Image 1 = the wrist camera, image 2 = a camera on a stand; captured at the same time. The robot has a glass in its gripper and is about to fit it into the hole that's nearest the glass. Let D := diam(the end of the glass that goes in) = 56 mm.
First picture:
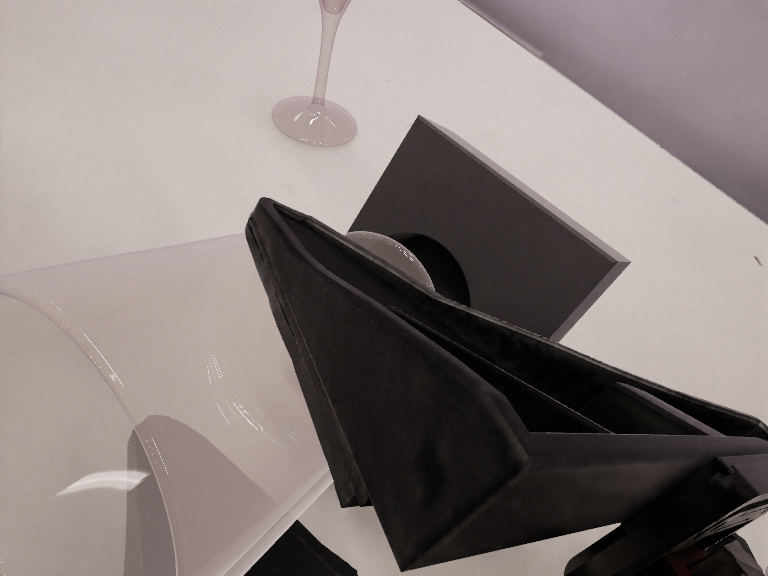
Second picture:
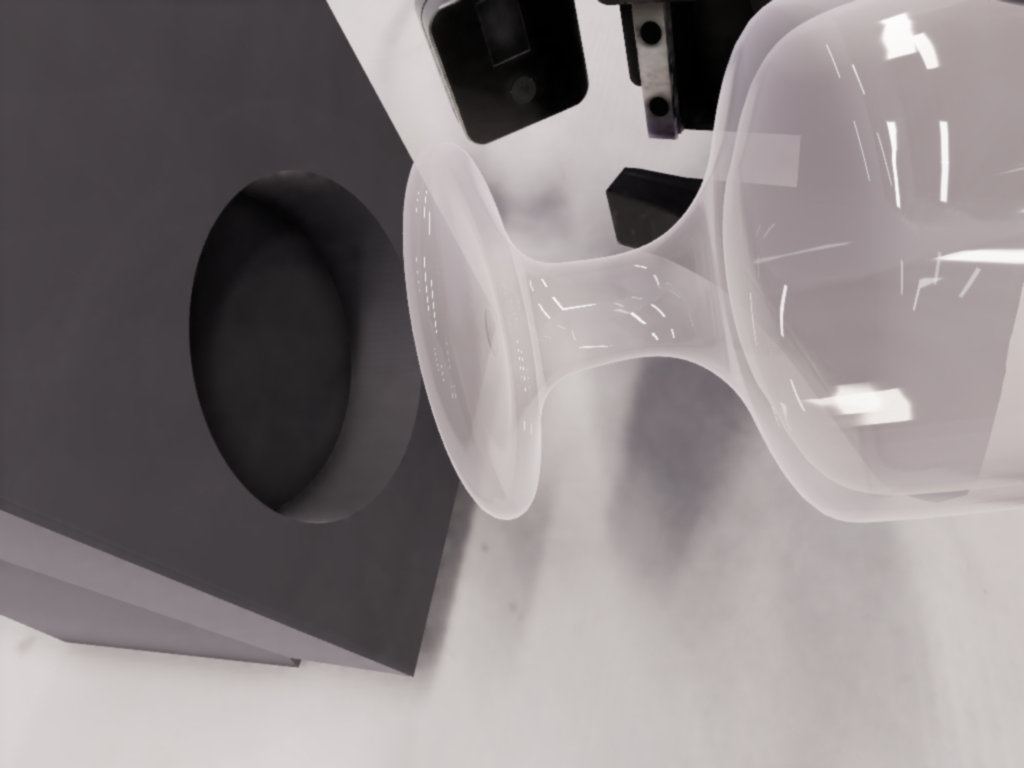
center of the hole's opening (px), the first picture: (404, 303)
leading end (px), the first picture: (368, 307)
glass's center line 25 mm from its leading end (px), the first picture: (331, 327)
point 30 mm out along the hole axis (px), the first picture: (360, 308)
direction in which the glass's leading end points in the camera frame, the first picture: [0.45, -0.22, 0.87]
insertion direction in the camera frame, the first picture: [0.56, -0.04, 0.83]
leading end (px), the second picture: (472, 335)
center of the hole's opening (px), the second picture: (335, 348)
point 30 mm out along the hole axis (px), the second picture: (499, 336)
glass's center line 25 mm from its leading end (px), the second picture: (636, 304)
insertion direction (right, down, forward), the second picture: [-0.93, 0.04, 0.37]
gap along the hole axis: 26 mm
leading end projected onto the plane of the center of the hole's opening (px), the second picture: (334, 346)
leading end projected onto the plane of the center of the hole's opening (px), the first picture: (405, 302)

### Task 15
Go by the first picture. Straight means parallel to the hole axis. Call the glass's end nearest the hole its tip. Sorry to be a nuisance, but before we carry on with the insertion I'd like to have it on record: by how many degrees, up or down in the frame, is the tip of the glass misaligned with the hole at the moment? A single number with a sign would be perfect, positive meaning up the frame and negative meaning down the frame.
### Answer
+11°

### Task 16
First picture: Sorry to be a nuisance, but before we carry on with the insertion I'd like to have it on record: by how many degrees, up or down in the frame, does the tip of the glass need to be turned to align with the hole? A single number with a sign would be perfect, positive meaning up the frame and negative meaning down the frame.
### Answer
-11°

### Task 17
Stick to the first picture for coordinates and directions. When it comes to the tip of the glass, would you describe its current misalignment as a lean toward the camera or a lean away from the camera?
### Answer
Away

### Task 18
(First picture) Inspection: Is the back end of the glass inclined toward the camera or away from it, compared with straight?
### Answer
The back end is inclined 5° toward the camera.

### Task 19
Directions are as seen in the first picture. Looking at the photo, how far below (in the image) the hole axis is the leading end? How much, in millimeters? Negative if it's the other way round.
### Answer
0

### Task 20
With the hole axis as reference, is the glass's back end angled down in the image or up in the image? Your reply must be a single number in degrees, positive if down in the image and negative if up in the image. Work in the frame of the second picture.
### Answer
-6

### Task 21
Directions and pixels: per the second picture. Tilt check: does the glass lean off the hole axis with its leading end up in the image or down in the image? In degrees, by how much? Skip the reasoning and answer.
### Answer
6° down

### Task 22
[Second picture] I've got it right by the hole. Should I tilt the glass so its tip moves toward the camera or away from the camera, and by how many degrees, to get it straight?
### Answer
Tip away from the camera, 10°
